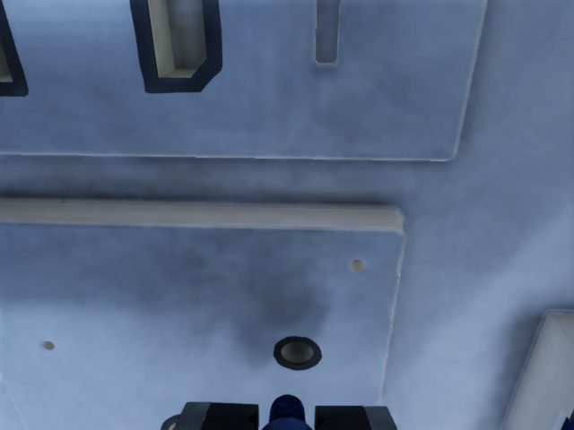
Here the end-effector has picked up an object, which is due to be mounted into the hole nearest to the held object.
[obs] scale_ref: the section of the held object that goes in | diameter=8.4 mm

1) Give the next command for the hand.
Tilt the object's rear end 33 degrees away from the camera, pivoting on its leading end. Shift the object 1.9 mm right and 4.3 mm toward the camera. Then guide it straight in.
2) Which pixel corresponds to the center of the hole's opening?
(297, 353)
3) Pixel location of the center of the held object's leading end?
(287, 411)
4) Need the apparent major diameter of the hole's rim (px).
33
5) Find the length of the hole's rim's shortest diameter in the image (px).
24
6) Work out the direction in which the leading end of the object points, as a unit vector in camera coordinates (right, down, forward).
[0.03, 0.09, 1.00]
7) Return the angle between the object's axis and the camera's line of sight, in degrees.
20
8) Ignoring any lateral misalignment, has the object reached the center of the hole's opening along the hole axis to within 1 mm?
no
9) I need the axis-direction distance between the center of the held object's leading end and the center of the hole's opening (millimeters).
14.2
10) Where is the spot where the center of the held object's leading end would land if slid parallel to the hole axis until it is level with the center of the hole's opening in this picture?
(289, 365)
